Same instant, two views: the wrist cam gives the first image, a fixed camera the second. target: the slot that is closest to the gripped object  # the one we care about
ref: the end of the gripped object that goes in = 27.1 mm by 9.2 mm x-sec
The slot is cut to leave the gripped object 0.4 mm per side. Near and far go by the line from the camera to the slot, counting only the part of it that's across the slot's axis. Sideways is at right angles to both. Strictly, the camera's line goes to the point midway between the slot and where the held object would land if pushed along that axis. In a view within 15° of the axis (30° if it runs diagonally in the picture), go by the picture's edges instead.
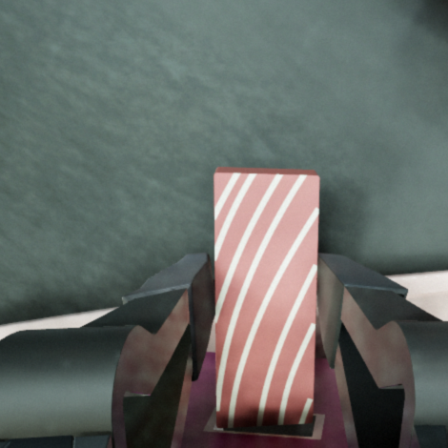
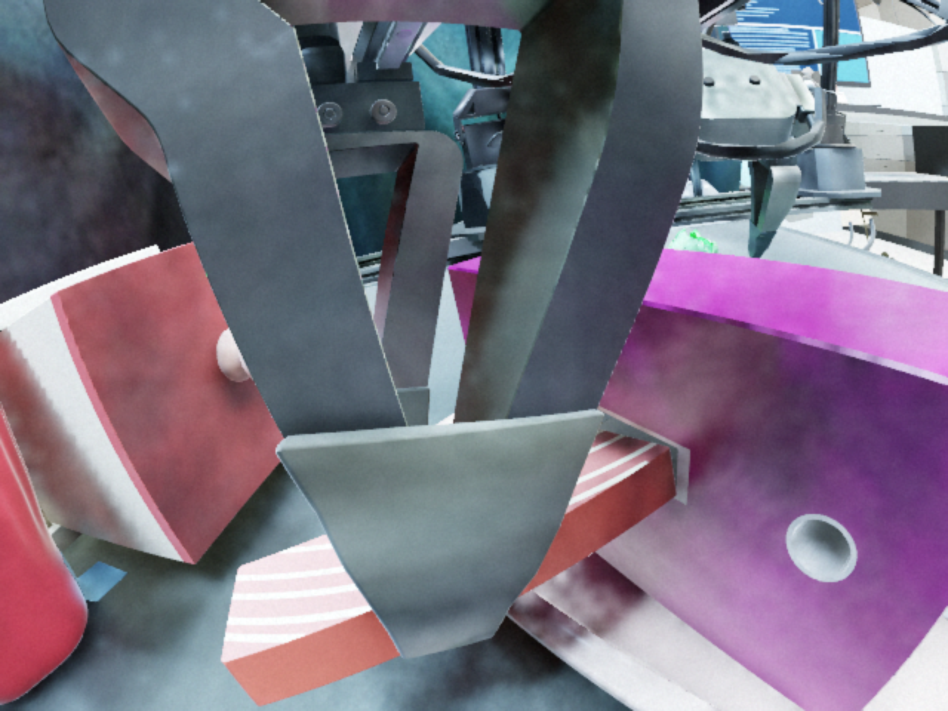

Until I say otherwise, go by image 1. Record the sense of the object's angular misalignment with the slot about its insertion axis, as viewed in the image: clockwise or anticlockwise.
anticlockwise
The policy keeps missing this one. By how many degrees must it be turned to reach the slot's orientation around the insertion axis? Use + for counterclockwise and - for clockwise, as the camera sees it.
-13°
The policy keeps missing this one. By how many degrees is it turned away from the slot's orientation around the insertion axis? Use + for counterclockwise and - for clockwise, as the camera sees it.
13°
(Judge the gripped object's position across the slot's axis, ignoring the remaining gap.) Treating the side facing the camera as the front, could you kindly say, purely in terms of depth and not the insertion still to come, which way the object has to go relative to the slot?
Toward the front
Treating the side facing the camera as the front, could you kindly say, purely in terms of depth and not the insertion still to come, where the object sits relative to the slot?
Behind it
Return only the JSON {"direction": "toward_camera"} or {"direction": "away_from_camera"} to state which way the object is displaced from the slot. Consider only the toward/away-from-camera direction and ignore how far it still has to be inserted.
{"direction": "away_from_camera"}
